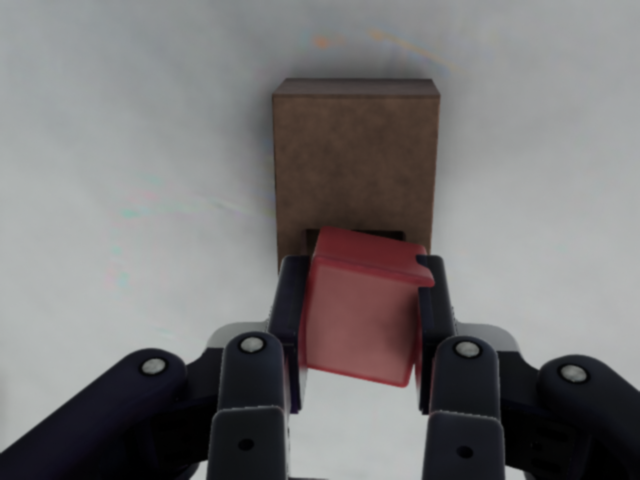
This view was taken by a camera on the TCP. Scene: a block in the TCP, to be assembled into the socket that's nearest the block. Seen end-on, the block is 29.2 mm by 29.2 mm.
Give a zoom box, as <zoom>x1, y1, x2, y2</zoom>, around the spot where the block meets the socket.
<zoom>280, 180, 500, 400</zoom>
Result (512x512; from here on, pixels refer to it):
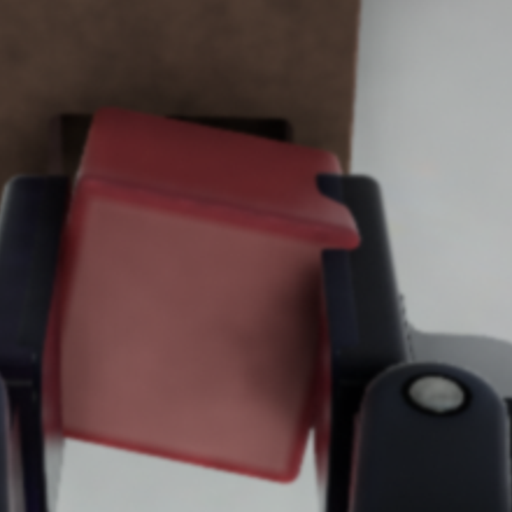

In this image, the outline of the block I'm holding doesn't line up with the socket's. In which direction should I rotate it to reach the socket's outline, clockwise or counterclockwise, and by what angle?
Counterclockwise, 10.9°.

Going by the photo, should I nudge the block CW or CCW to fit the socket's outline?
Nudge it 10.9° CCW.

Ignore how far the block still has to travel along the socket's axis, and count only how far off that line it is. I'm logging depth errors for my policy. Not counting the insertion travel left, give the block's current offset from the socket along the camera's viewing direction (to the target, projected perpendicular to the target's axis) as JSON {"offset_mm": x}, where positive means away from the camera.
{"offset_mm": -1.9}

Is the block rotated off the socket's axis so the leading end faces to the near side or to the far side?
Far side

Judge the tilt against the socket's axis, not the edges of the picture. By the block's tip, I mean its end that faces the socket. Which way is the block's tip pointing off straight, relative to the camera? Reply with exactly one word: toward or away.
away

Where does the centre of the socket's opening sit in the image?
[168, 227]

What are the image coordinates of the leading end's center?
[192, 238]

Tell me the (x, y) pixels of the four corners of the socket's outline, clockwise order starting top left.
[47, 113], [293, 118], [283, 335], [51, 327]

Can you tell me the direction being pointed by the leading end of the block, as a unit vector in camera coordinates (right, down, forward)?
[0.07, -0.28, 0.96]

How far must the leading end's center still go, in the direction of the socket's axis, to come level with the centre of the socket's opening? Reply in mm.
6.9 mm

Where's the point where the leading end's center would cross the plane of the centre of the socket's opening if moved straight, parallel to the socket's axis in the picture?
[193, 214]

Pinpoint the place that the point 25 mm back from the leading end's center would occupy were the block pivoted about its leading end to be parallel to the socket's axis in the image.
[188, 342]

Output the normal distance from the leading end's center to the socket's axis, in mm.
3.6 mm

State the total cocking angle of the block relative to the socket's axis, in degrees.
5.7°
